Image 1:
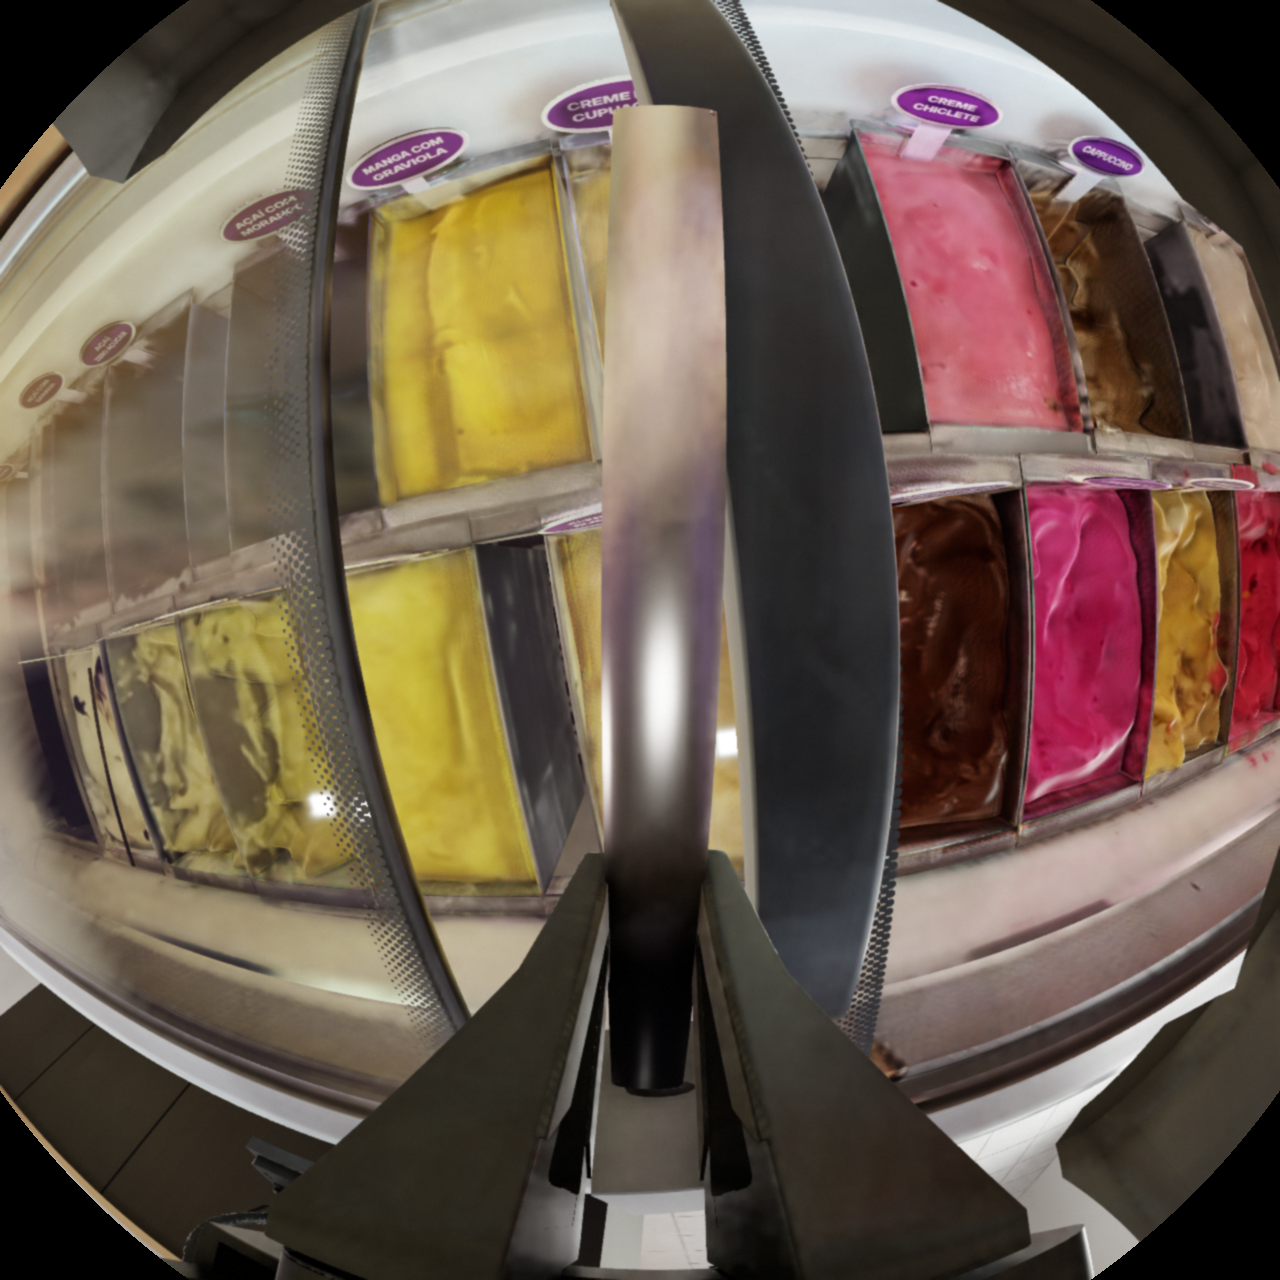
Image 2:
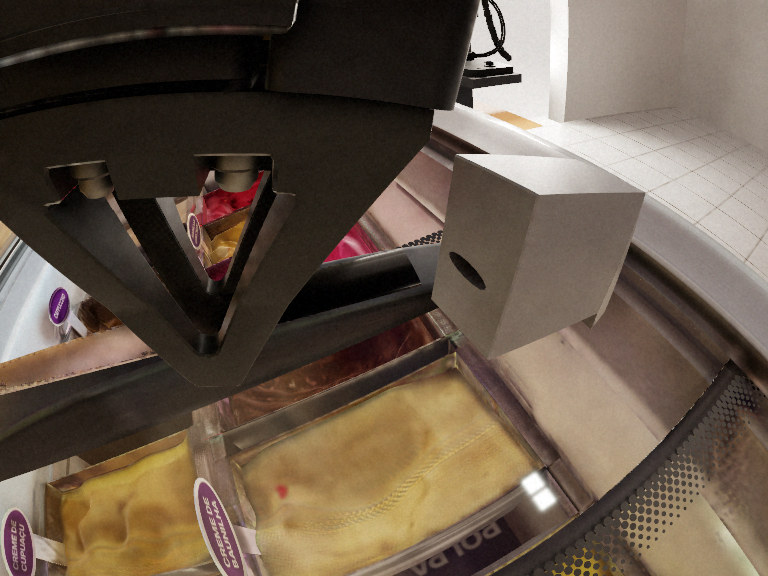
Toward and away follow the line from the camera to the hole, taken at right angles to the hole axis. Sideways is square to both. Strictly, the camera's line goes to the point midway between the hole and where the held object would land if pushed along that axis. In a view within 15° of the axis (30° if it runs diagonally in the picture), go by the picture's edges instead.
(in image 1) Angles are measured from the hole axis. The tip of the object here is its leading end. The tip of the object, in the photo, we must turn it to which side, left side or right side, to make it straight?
right

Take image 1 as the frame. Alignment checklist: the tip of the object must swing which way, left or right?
right

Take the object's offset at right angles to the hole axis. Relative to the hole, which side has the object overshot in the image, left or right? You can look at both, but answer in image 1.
Left

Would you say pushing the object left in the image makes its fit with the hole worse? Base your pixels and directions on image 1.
Yes

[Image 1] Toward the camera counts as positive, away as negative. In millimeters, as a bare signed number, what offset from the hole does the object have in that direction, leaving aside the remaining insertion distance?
5.0

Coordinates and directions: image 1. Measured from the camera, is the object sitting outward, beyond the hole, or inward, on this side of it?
Inward

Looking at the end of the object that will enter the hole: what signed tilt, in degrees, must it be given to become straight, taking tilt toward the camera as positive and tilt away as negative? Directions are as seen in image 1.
-7°

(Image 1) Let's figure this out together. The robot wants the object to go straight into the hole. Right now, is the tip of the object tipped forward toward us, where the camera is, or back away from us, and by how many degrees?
Forward toward us, 7 degrees.

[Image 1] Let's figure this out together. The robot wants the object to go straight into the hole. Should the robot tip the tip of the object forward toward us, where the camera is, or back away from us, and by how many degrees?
Back away from us, 7 degrees.
